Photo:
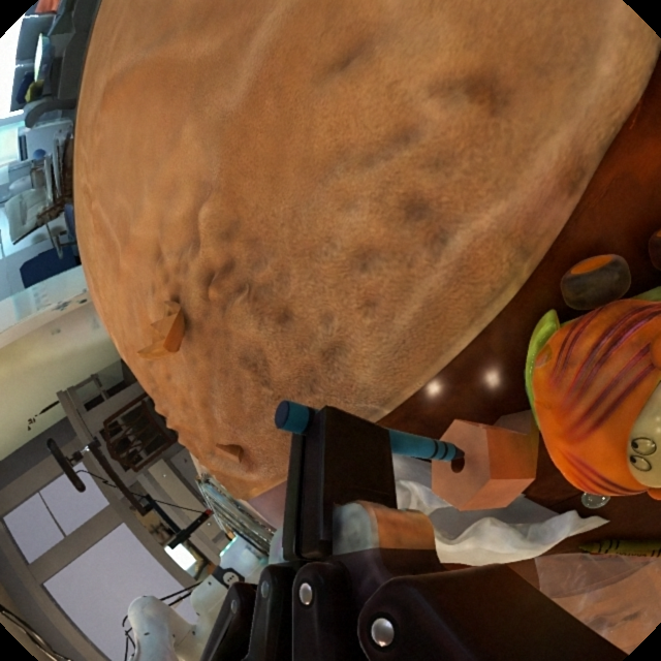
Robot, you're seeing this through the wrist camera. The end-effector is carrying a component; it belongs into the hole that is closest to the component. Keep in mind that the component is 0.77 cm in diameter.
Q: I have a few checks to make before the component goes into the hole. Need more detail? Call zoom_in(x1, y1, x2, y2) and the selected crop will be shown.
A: zoom_in(350, 390, 480, 520)
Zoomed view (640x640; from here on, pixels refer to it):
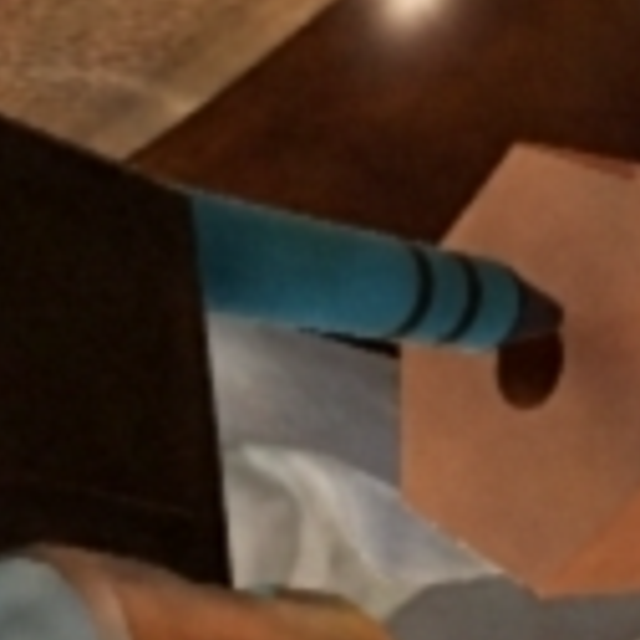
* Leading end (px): (554, 316)
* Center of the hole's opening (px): (528, 361)
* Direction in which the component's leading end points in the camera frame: [0.80, 0.37, 0.47]
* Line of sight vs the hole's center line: 46°
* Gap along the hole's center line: 2 mm
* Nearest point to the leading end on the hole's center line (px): (511, 360)
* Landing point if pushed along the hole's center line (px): (571, 318)
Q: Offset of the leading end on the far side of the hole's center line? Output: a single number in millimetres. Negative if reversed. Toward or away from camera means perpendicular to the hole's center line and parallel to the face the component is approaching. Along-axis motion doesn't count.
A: -5
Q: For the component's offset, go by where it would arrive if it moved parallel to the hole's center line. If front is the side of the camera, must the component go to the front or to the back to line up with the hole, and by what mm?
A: To the back, 5 mm.
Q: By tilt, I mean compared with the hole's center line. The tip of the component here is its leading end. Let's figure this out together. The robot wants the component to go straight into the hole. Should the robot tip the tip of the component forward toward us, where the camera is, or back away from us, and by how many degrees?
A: Forward toward us, 15 degrees.
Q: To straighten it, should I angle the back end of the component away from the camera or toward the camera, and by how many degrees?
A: Away from the camera, 15 degrees
